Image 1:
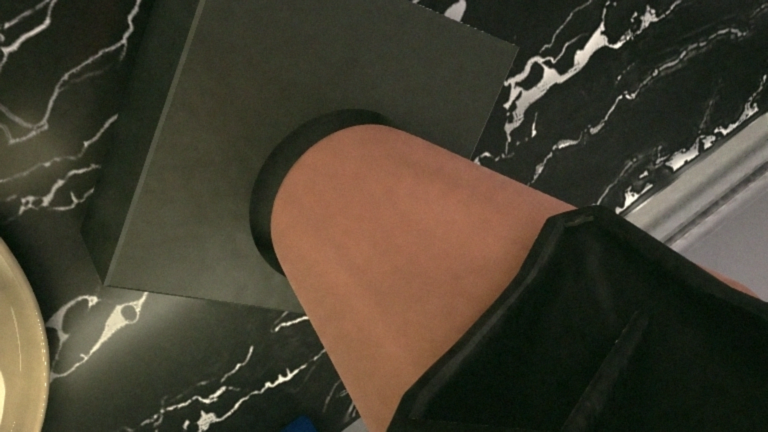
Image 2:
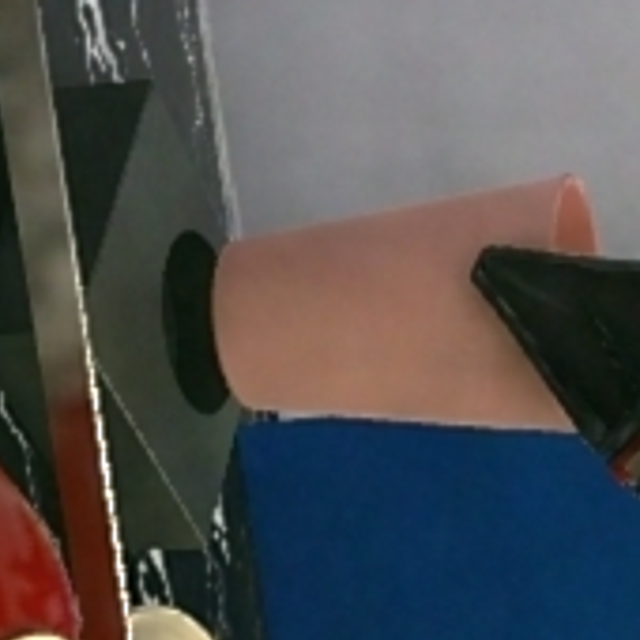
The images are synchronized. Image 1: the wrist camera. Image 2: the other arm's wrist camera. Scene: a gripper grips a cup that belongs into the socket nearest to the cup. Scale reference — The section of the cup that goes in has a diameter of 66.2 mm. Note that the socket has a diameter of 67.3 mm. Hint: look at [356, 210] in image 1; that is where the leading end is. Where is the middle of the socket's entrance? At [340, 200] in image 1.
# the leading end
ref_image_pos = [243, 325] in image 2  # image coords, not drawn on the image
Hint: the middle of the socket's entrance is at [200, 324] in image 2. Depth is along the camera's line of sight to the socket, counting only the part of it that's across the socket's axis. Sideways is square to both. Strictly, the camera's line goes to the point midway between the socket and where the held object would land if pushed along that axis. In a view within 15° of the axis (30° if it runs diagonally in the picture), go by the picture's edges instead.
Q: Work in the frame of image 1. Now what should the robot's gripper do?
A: Move the cup 1.1 mm toward the bottom of the picture and 6.9 mm further from the camera. Then slide it straight in.
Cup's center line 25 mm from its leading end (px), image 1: [391, 244]
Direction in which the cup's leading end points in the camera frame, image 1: [-0.46, -0.42, 0.78]
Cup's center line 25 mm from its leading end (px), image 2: [306, 322]
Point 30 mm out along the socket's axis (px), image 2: [274, 319]
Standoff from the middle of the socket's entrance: 20.2 mm
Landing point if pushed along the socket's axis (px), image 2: [193, 328]
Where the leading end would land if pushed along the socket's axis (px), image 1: [330, 187]
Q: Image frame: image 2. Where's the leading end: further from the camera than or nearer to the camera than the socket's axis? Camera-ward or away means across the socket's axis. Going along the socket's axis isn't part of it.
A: Nearer
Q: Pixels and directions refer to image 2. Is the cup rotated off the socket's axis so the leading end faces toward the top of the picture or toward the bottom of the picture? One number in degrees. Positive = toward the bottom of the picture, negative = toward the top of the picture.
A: 0
